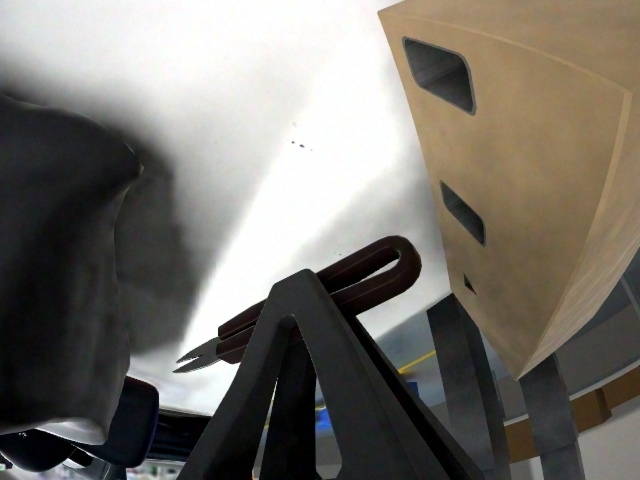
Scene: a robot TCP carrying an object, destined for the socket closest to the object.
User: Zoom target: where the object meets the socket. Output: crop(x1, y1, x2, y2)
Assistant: crop(290, 120, 550, 380)
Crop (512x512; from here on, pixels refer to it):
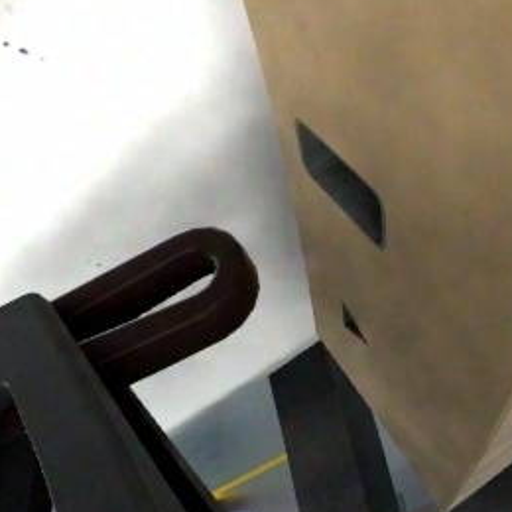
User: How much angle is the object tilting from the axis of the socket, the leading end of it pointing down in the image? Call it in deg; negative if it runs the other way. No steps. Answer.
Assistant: +3
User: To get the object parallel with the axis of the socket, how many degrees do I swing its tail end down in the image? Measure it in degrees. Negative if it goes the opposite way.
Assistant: +3
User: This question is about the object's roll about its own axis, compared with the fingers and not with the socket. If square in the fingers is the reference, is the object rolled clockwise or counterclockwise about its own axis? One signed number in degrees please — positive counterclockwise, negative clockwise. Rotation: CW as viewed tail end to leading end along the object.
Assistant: +6
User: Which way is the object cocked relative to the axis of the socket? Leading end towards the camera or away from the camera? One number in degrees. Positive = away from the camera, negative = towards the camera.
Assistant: -14
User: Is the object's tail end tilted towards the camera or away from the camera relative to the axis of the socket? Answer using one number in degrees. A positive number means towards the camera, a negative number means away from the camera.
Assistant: -14
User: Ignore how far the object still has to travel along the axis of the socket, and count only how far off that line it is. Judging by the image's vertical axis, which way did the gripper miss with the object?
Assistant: Down
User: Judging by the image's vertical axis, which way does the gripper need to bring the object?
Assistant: Up
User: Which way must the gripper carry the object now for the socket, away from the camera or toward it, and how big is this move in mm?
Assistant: Toward the camera, 4 mm.
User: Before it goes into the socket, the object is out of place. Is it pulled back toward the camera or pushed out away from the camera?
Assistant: Pushed out
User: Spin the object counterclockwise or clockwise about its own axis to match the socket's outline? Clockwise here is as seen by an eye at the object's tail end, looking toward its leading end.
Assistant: Clockwise
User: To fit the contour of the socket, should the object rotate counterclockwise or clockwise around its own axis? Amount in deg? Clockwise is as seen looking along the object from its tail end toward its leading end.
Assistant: 7° clockwise
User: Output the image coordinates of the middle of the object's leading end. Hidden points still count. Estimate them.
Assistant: (250, 258)
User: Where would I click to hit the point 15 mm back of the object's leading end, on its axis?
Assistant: (157, 306)
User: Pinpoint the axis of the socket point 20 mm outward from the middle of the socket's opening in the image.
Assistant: (218, 259)
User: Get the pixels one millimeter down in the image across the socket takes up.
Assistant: 7.3
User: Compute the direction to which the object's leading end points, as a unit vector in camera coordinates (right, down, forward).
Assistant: [0.82, -0.47, -0.32]
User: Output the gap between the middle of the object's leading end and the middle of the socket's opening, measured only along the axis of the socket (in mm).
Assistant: 16
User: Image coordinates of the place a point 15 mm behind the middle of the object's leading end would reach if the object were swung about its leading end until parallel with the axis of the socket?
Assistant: (158, 314)
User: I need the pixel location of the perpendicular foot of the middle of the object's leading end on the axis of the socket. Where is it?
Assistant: (246, 242)
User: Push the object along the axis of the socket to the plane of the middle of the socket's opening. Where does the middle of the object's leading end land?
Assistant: (339, 201)
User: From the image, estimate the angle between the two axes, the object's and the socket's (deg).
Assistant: 14
